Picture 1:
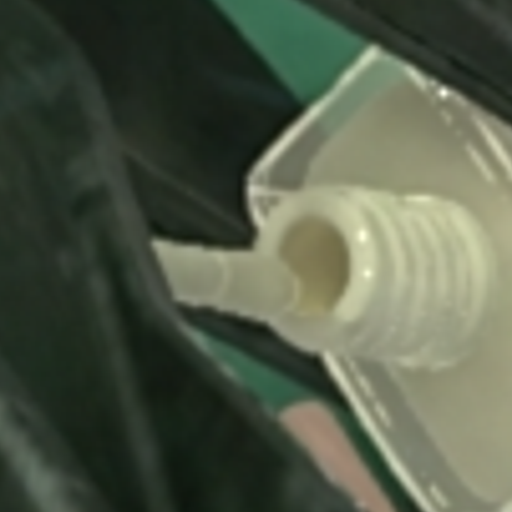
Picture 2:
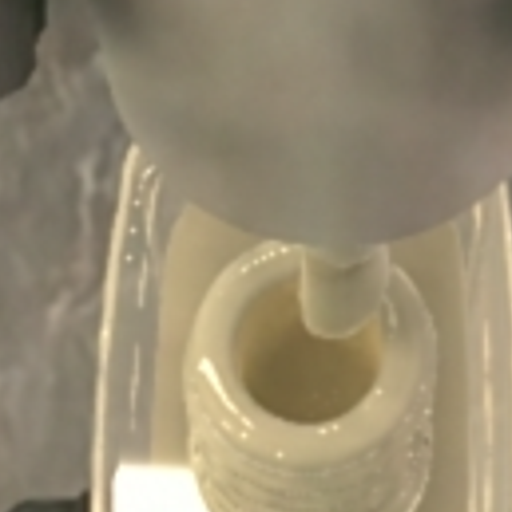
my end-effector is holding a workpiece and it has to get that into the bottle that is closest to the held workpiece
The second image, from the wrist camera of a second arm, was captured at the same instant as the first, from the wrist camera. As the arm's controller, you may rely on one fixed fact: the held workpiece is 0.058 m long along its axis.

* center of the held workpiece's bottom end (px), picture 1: (289, 290)
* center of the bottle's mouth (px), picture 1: (310, 265)
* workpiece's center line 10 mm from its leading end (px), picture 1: (204, 276)
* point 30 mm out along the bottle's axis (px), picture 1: (28, 211)
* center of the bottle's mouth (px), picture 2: (308, 347)
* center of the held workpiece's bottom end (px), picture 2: (346, 314)
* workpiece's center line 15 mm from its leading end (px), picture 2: (341, 177)
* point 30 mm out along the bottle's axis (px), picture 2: (292, 65)
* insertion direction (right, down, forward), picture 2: [0.00, 0.23, 0.97]
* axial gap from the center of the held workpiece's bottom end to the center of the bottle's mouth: 1.4 mm
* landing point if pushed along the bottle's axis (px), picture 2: (346, 324)
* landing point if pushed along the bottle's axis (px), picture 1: (301, 292)

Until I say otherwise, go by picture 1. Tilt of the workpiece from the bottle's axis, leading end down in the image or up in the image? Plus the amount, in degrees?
1° up

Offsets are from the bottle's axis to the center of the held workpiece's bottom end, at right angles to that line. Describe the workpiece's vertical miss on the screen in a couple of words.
Too far down

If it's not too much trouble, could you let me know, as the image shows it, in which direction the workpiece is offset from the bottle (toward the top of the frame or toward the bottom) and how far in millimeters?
Toward the bottom of the frame, 1.9 mm

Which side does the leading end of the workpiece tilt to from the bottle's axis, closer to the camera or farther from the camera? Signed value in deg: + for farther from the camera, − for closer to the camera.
1
